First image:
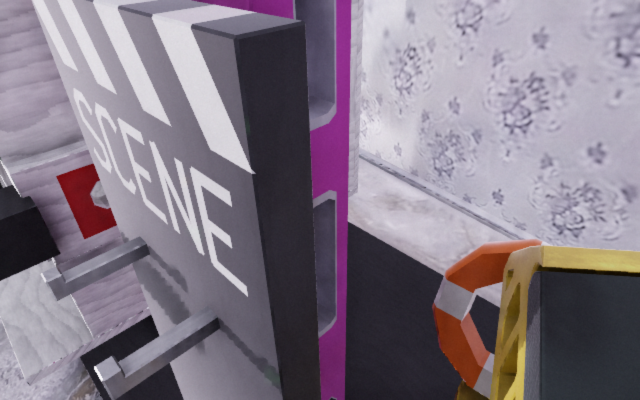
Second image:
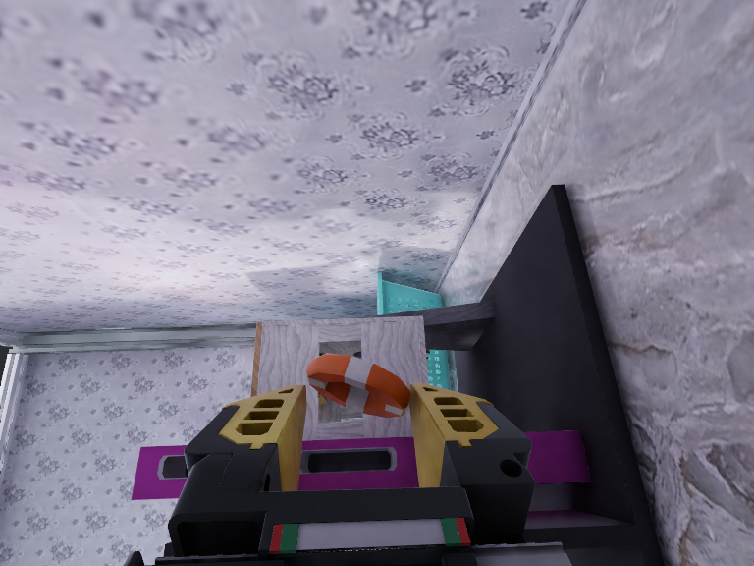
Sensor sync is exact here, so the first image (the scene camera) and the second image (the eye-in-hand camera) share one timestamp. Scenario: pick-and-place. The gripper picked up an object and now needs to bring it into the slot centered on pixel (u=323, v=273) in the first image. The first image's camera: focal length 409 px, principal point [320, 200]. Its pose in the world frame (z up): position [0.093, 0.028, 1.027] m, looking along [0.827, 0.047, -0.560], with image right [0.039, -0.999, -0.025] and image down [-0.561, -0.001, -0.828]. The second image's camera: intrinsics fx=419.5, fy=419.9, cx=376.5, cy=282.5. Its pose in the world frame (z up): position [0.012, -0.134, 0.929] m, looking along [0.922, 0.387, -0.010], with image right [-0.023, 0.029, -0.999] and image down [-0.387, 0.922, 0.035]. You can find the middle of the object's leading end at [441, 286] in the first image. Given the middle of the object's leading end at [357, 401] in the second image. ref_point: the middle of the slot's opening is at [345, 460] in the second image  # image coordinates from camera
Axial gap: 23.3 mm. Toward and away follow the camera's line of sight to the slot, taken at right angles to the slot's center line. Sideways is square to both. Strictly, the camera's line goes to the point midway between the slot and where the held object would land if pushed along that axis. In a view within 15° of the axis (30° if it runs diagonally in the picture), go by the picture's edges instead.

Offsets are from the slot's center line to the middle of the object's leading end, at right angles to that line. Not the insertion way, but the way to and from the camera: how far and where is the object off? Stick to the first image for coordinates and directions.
22 mm too far from the camera

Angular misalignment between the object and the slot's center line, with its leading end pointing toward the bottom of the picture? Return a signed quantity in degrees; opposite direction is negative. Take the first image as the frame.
3

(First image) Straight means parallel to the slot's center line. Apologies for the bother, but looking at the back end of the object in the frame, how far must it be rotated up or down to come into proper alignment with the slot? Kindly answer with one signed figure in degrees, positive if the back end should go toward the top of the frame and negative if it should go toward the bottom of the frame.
-3°

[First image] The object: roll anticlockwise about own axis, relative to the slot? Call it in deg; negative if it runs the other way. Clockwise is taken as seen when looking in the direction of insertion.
-20

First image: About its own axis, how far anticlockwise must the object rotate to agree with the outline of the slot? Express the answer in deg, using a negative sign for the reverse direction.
20

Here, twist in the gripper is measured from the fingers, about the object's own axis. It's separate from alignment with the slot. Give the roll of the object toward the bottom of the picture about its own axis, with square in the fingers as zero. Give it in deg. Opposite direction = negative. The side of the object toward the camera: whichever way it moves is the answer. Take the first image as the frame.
-20

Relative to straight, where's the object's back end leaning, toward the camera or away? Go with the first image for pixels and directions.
It's leaning away from the camera.

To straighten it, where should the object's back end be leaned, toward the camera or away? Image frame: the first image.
It should be leaned toward the camera.

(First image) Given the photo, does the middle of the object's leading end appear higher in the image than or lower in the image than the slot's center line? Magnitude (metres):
higher, 0.015 m

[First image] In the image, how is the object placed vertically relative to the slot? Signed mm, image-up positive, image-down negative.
+15 mm
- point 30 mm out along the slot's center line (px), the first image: [413, 335]
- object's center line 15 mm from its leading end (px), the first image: [493, 312]
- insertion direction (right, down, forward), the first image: [-0.71, -0.38, 0.60]
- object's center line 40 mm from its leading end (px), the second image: [358, 373]
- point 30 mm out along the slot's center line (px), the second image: [341, 458]
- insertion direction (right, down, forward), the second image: [0.01, 0.41, 0.91]
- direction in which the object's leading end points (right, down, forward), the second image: [-0.05, 0.53, 0.85]
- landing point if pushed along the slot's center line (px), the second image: [359, 408]
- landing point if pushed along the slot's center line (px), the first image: [378, 249]

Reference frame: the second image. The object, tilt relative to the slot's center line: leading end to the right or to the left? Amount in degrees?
left, 3°

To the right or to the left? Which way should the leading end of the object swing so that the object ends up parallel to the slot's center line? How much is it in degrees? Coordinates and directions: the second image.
right, 3°
